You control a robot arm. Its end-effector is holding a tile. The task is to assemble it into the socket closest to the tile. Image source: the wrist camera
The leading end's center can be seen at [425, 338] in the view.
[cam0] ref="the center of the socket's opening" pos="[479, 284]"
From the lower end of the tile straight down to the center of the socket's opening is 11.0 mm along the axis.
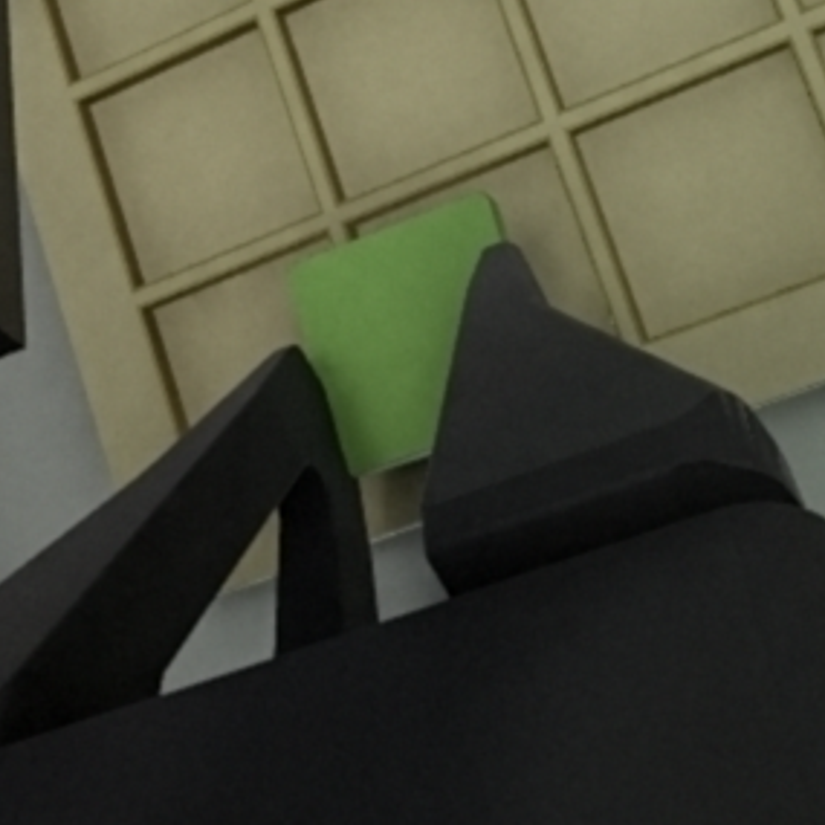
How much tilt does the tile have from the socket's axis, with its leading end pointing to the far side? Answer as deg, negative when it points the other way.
-3

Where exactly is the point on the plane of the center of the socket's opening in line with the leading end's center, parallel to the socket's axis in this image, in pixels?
[454, 340]

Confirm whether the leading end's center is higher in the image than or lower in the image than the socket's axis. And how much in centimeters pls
0.69 cm lower

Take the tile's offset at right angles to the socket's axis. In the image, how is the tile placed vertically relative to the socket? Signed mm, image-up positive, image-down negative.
-6.9 mm

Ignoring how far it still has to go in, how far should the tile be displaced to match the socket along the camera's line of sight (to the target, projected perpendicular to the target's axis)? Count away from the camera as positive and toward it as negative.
-2.0 mm

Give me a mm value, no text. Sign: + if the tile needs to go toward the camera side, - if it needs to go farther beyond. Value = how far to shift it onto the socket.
2.0

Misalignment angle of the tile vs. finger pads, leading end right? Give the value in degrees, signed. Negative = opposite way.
+4

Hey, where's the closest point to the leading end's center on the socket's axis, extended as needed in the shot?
[451, 278]
